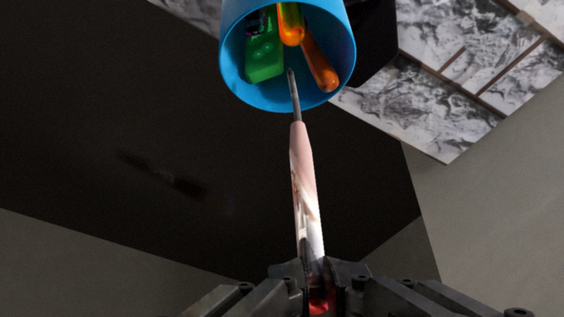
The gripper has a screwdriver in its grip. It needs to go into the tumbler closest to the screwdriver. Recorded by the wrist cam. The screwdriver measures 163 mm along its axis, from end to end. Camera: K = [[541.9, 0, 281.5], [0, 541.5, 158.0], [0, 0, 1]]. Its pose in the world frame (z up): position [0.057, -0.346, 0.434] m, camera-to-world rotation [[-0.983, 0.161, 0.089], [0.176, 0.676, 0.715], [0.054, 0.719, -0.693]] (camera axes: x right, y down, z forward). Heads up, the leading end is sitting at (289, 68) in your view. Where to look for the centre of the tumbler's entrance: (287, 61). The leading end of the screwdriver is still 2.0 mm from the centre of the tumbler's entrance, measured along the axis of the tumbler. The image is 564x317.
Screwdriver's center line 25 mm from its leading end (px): (292, 94)
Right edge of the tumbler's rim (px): (353, 54)
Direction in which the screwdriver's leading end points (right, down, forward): [-0.05, -0.71, 0.71]
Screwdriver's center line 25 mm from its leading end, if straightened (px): (292, 94)
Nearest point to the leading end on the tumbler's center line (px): (287, 63)
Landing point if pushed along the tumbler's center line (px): (289, 66)
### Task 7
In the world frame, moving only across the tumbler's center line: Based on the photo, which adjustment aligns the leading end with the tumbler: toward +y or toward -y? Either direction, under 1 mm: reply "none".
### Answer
-y
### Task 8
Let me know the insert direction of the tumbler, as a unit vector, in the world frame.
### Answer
[0.00, 0.00, -1.00]
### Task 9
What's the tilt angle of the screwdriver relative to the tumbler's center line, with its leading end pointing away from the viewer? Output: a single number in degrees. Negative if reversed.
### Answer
1
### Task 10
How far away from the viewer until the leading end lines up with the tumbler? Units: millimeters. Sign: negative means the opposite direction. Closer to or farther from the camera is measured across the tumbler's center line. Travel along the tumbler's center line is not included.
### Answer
-4
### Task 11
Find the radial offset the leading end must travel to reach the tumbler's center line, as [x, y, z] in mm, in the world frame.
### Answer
[0.4, -4.0, 0.0]
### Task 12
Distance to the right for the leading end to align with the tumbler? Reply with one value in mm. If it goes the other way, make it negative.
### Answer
-1
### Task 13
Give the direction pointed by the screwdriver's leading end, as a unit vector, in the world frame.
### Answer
[0.00, 0.02, -1.00]
